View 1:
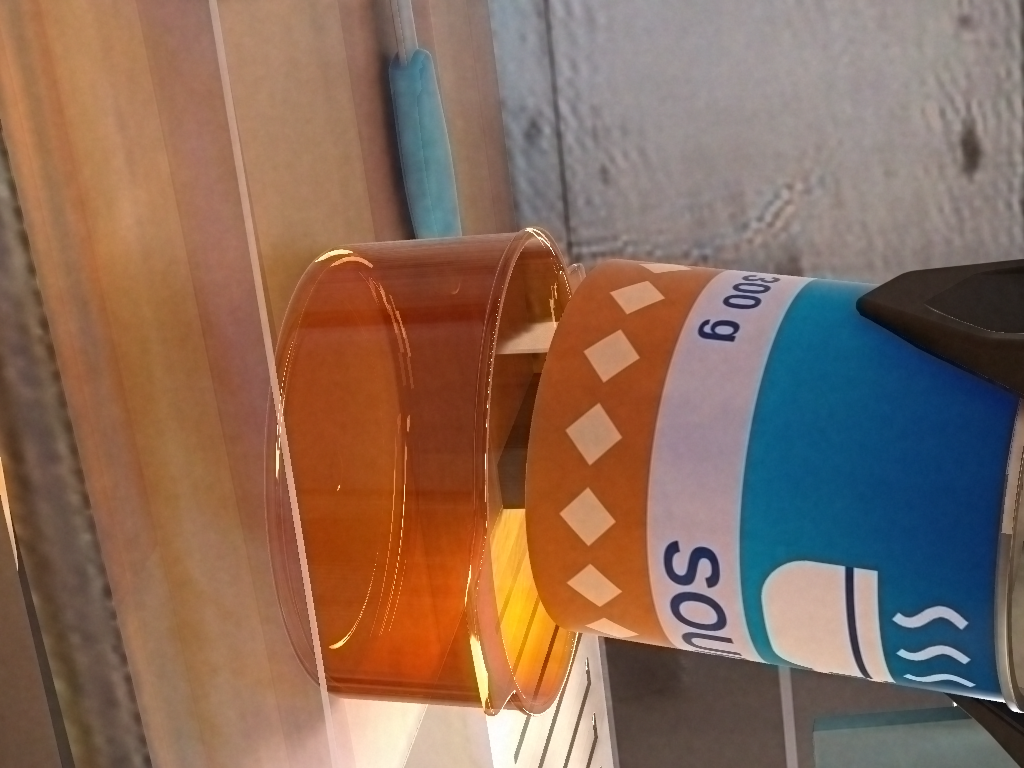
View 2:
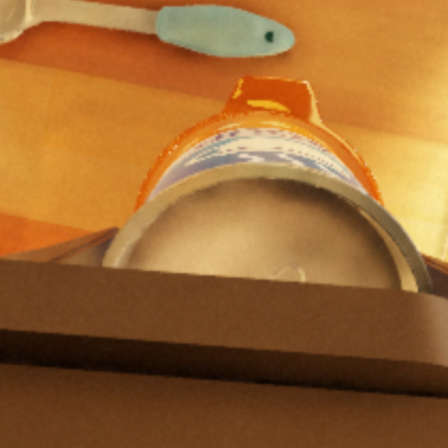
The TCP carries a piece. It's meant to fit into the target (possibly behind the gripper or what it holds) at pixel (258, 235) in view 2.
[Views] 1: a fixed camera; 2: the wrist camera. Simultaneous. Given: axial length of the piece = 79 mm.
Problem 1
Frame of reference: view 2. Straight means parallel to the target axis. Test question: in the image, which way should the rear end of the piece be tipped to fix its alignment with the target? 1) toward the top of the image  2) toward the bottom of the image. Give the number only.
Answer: 1
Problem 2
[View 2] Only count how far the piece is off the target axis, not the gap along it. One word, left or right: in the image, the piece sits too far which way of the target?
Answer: left
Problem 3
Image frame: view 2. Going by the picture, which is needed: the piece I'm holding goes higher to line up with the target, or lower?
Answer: lower
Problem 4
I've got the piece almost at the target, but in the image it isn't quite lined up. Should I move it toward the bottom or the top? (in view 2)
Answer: bottom
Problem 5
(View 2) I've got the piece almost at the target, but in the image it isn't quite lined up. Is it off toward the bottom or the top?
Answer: top
